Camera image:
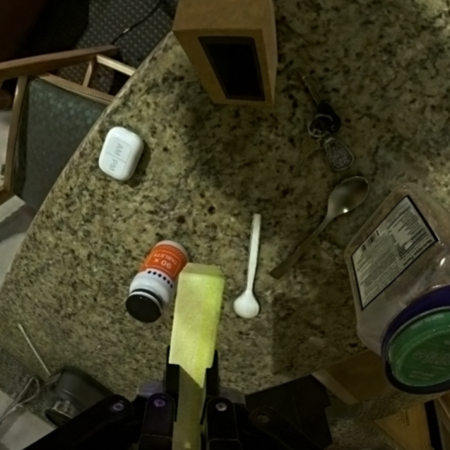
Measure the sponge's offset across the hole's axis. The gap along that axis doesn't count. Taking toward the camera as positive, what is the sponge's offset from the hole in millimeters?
11.4 mm

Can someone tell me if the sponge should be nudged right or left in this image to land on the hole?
It should be nudged right.
